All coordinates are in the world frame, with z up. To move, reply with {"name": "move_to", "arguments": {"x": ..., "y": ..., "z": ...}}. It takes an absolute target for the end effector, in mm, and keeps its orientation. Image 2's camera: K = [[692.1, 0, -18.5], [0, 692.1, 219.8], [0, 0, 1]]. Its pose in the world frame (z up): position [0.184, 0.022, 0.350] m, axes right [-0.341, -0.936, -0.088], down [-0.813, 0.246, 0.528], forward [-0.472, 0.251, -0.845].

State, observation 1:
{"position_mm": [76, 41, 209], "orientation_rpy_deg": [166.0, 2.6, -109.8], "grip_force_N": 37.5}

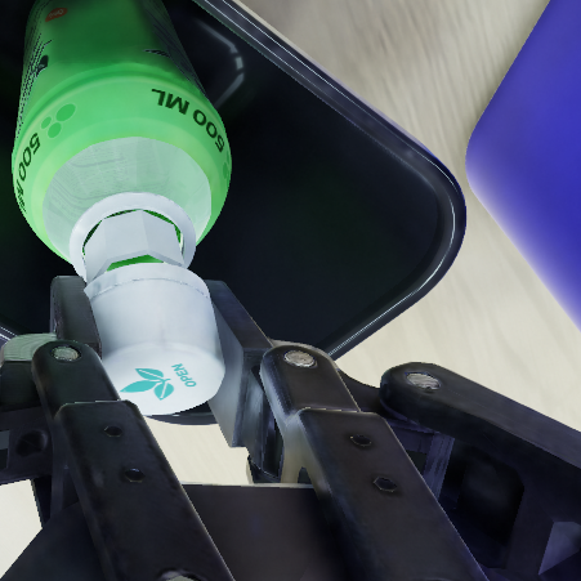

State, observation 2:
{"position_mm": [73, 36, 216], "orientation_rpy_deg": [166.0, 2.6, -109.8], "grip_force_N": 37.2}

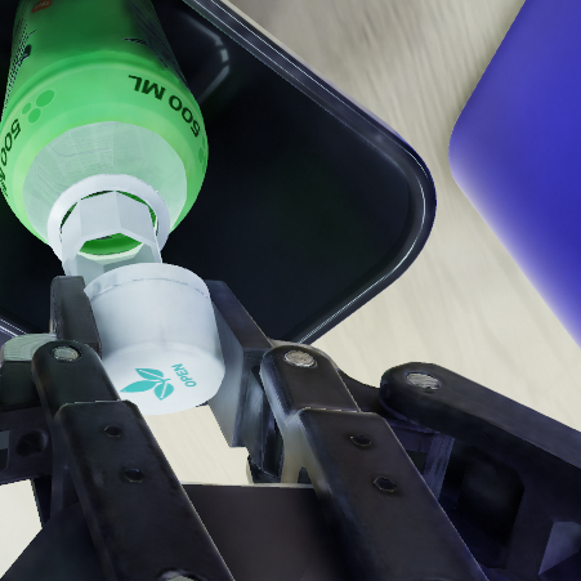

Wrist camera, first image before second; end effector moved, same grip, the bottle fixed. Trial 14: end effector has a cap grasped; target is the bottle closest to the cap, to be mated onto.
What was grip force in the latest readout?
37.2 N
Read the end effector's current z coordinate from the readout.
216
